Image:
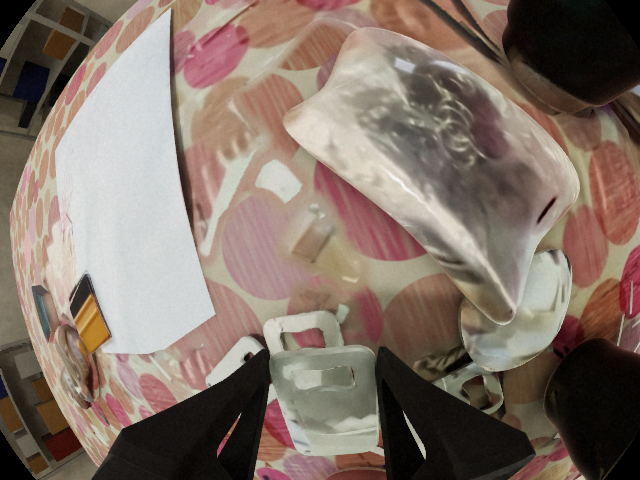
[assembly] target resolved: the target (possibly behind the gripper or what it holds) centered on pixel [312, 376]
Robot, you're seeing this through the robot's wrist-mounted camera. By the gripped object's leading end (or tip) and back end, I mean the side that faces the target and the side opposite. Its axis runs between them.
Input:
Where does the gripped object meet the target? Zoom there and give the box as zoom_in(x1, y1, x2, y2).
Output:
zoom_in(230, 190, 520, 480)
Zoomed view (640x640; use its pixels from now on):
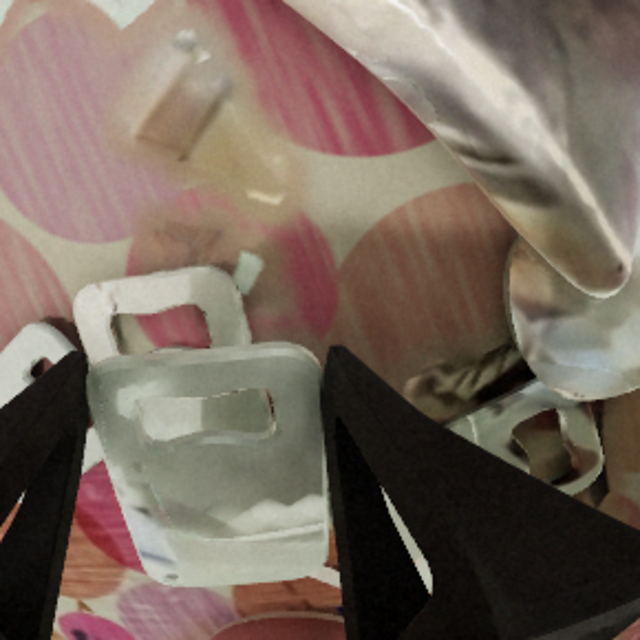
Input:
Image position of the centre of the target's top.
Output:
[181, 411]
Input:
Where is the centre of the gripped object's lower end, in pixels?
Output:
[220, 484]
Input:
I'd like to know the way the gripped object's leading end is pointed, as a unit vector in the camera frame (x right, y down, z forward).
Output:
[0.04, -0.18, 0.98]
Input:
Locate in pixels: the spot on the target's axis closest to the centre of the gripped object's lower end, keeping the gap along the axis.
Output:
[150, 471]
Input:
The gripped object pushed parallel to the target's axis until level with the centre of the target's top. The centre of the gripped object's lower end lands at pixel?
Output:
[242, 420]
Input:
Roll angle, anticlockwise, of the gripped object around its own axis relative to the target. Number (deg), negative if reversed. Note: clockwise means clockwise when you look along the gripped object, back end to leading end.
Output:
-8
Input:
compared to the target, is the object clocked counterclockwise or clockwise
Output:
clockwise
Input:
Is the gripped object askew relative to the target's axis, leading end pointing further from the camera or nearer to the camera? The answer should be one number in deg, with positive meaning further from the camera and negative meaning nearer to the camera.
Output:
-4
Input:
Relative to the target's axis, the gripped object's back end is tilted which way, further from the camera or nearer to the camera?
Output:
Further
